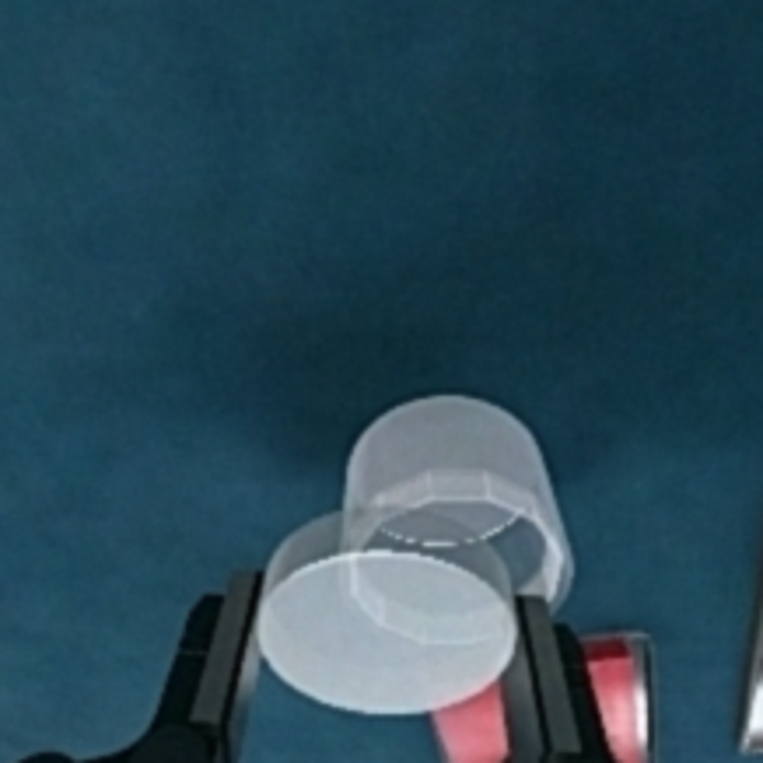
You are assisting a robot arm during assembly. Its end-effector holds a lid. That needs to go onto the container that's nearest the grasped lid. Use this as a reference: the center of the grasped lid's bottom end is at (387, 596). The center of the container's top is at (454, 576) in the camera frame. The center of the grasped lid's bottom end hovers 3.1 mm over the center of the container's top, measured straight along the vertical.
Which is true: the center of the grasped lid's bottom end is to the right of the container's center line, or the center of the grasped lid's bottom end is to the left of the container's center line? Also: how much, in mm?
Left, 15 mm

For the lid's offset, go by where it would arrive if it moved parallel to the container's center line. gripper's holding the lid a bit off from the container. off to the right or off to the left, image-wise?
to the left

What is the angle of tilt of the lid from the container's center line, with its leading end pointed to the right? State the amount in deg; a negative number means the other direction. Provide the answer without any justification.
1
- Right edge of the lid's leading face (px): (510, 593)
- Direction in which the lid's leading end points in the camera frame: [0.04, -0.59, 0.81]
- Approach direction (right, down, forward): [0.01, -0.57, 0.82]
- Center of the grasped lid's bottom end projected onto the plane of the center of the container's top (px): (387, 585)
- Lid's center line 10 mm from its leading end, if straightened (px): (387, 633)
